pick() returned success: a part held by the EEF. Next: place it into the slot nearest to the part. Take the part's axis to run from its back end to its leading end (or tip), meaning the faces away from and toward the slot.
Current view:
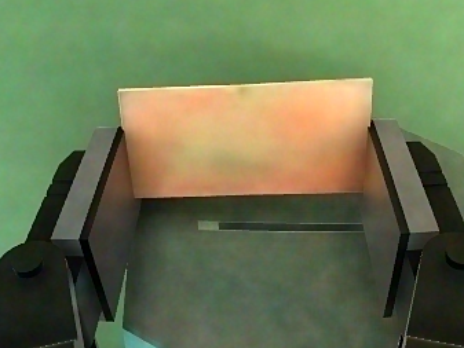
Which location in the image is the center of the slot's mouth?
(328, 227)
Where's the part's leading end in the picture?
(247, 196)
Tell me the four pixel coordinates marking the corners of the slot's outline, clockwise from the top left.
(218, 221), (426, 223), (429, 230), (218, 229)
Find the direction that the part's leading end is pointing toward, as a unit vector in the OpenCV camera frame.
[0.08, 0.91, 0.41]
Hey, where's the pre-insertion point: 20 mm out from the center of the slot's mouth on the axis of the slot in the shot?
(349, 171)
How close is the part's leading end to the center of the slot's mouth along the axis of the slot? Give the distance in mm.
11.7 mm
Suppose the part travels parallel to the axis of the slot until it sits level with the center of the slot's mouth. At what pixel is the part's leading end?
(241, 228)
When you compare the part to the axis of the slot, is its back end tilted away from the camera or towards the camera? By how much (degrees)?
Away, 15.2°
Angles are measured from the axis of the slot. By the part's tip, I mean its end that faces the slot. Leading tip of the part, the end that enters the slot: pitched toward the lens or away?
Toward the lens
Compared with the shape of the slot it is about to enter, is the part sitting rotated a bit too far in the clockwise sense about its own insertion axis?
Yes
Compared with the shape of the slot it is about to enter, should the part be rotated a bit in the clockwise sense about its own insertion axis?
No
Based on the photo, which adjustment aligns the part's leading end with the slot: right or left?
Right
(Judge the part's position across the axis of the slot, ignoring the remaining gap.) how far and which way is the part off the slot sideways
19.8 mm left
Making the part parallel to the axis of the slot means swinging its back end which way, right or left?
Right
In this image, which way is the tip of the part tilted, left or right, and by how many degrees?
Right, 14.7 degrees
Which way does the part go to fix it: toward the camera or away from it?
Away from the camera, 7.2 mm.
